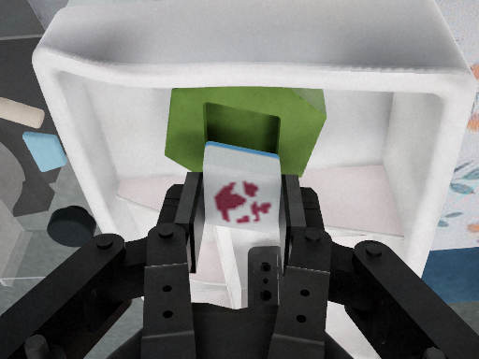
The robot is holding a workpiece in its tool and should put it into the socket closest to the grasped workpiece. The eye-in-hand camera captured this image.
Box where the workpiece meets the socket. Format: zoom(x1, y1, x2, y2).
zoom(160, 50, 340, 230)
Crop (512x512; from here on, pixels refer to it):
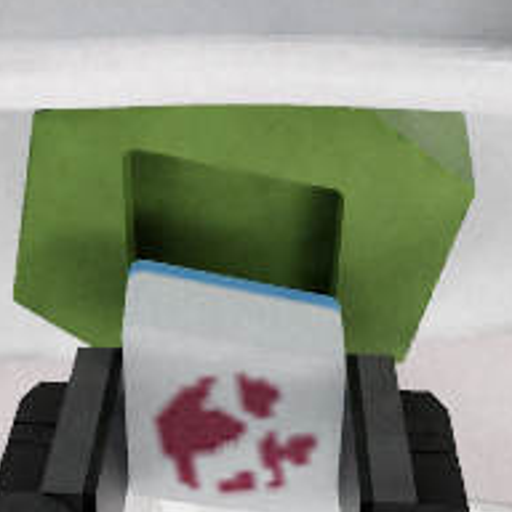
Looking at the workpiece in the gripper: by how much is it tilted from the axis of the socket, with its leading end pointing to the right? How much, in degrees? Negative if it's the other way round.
-1
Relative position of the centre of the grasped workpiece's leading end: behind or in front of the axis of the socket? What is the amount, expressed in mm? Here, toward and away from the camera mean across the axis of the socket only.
Behind, 10.0 mm
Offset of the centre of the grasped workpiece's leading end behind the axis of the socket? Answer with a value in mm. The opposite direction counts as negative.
10.0
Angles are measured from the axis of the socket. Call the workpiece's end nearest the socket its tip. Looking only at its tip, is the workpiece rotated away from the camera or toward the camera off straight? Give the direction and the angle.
Away from the camera, 9°
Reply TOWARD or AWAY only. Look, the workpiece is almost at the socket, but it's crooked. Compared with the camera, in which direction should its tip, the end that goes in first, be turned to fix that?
TOWARD
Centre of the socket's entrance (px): [233, 251]
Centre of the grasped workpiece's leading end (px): [234, 354]
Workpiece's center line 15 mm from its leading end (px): [234, 418]
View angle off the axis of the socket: 42°
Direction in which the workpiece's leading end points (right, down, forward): [0.00, -0.62, 0.79]
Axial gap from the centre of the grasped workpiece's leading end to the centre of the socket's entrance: 12.0 mm
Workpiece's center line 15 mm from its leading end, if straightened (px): [231, 429]
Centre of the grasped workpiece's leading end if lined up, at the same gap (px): [231, 306]
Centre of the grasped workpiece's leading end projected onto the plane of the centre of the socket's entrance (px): [236, 298]
